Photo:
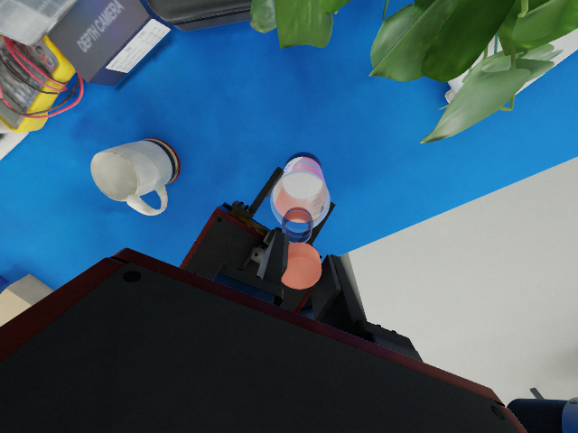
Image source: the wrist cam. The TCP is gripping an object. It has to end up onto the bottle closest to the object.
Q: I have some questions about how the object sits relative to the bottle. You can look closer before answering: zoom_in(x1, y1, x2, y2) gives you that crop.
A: zoom_in(260, 210, 360, 310)
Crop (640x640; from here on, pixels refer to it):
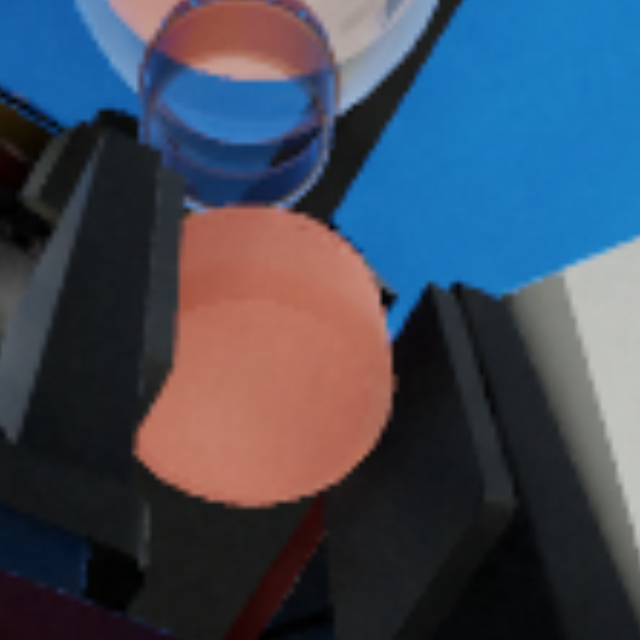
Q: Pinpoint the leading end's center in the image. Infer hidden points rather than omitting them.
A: [249, 317]
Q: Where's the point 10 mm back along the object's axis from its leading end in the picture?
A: [248, 371]
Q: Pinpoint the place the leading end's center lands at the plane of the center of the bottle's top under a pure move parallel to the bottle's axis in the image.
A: [258, 168]
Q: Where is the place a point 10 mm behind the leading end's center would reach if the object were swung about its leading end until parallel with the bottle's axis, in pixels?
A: [245, 373]
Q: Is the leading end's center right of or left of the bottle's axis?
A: right
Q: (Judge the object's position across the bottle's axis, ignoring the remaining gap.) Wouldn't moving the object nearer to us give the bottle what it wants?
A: Yes
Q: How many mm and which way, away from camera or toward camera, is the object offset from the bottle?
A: 4.6 mm away from the camera.
